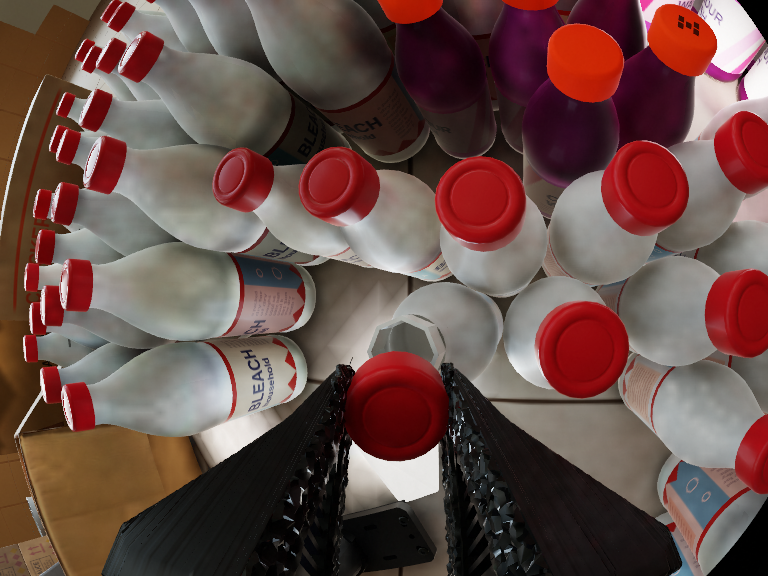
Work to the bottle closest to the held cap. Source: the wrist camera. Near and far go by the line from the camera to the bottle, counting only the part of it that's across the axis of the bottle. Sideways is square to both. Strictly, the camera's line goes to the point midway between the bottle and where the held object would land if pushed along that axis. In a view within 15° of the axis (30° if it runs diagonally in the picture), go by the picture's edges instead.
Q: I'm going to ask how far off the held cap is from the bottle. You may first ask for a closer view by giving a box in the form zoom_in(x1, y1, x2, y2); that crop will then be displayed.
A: zoom_in(250, 296, 530, 576)
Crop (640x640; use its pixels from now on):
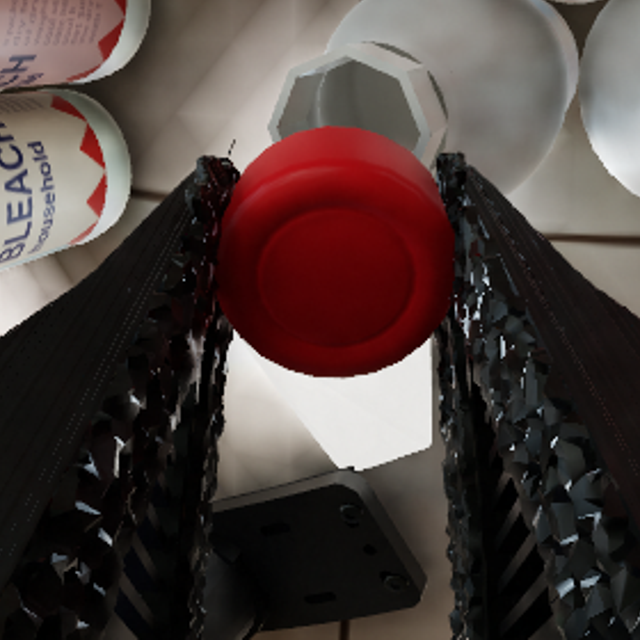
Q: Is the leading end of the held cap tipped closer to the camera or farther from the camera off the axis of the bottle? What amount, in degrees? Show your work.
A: Leading end at (335, 233)
10 mm back along its center line: (335, 265)
If it were straight, that would be at (306, 254)
The difference has a component of 16.7 px closer to the camera
At about 7.54 px/mm, that's 16.7 / 7.54 = 2.2 mm
Its rear end leans asin(2.2 / 10) = 13° that way, so its leading end points farther from the camera
=> Farther, 13°
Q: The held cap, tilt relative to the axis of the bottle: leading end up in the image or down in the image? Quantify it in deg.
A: Up, 16°
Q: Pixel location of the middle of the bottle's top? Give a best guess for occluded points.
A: (346, 131)
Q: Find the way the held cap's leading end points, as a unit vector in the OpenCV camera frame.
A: [0.04, -0.06, 1.00]
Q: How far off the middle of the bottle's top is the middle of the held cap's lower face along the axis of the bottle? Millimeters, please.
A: 8.5 mm
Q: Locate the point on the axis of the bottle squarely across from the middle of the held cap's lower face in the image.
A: (324, 140)
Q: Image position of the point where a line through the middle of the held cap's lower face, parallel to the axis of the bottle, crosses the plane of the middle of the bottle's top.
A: (356, 218)
